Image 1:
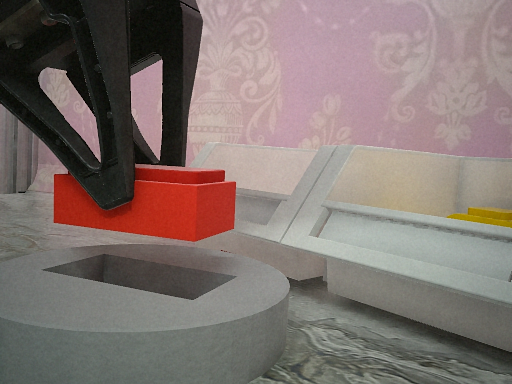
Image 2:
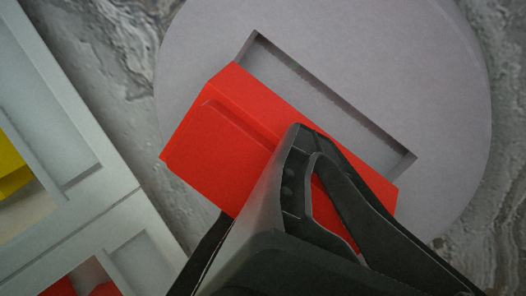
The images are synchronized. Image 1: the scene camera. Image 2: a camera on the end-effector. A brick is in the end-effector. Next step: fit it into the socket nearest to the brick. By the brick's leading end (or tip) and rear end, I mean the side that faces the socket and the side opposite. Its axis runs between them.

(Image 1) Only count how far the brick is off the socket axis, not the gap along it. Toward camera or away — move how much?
1.3 mm toward the camera.
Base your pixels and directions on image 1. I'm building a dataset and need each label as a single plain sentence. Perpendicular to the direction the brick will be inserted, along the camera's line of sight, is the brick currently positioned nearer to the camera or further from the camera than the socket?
It is positioned further from the camera.
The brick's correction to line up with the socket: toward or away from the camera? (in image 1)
Toward
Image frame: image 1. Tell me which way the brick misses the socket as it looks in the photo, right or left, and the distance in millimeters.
Right, 0.7 millimeters
